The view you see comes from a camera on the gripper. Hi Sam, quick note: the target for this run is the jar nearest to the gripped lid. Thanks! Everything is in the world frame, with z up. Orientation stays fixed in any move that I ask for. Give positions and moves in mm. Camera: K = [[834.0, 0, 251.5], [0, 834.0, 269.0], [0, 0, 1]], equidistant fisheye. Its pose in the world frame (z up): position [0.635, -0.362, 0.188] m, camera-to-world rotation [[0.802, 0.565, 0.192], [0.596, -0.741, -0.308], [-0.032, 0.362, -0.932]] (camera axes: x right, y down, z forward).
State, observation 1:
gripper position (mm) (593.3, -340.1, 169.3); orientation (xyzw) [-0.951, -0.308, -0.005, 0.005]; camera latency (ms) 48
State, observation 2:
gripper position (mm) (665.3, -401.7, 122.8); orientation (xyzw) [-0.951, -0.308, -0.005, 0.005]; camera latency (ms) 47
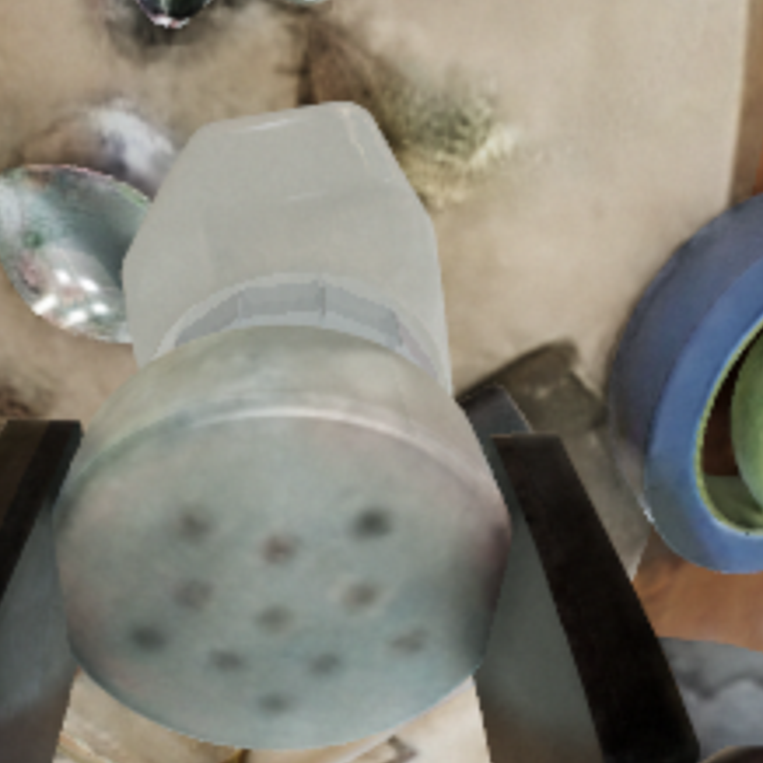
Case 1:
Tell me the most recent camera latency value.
47 ms

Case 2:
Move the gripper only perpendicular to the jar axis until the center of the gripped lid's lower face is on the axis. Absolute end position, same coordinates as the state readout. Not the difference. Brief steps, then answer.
Now at (665.3, -401.7, 122.8)
Move by (3.5, -0.8, 0.0)
x: 665.3 + 3.5 = 668.8
y: -401.7 - 0.8 = -402.5
z: 122.8 + 0.0 = 122.8
Answer: (668.8, -402.5, 122.8)

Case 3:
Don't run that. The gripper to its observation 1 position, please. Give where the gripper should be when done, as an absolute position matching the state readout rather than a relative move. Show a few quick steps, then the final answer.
Now at (665.3, -401.7, 122.8)
Move by (-72.0, 61.6, 46.5)
x: 665.3 - 72.0 = 593.3
y: -401.7 + 61.6 = -340.1
z: 122.8 + 46.5 = 169.3
Answer: (593.3, -340.1, 169.3)

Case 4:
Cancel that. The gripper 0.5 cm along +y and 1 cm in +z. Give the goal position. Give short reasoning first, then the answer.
Now at (665.3, -401.7, 122.8)
Move by (0.0, 5.0, 10.0)
x: 665.3 + 0.0 = 665.3
y: -401.7 + 5.0 = -396.7
z: 122.8 + 10.0 = 132.8
Answer: (665.3, -396.7, 132.8)
